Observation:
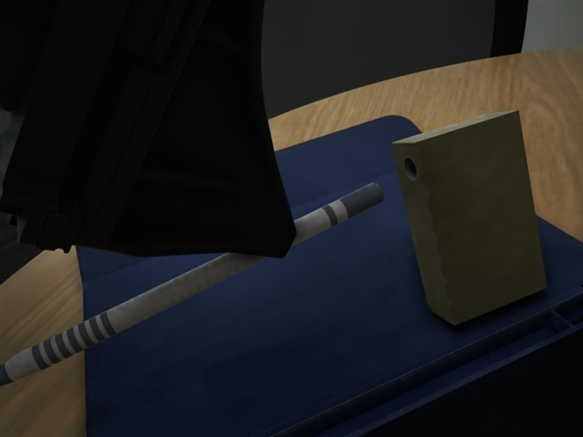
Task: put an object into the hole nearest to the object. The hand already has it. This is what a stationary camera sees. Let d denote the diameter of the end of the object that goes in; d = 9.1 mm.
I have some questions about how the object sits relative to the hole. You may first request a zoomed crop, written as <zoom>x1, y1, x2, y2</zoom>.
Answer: <zoom>310, 90, 440, 220</zoom>
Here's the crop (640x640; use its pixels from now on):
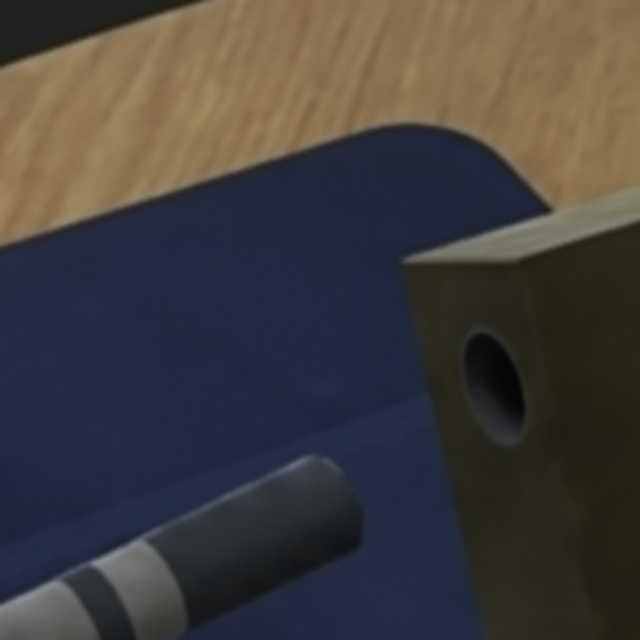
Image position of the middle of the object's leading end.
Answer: (337, 501)
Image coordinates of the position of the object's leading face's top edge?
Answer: (315, 452)
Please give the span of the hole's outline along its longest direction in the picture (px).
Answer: 115
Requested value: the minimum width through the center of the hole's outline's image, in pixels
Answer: 53
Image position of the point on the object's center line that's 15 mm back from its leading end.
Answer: (190, 573)
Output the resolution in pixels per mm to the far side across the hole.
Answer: 5.5
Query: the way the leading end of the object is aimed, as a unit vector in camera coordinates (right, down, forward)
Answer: [0.88, -0.42, 0.24]
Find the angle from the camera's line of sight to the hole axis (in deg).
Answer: 63.2
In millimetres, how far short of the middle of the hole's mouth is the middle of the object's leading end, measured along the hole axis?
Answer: 15 mm
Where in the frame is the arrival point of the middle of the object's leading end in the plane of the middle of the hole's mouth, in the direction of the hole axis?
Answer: (488, 451)
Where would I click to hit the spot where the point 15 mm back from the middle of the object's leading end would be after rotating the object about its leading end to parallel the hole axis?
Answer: (179, 553)
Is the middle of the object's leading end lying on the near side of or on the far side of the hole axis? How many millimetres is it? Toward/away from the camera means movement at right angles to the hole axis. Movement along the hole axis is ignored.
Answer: 5 mm to the far side
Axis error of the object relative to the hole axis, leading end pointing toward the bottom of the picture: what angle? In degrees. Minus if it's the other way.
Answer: -7.1
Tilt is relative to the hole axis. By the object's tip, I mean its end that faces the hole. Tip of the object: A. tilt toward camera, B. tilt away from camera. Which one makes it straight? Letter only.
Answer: A
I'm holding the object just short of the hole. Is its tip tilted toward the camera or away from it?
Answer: Away from the camera.
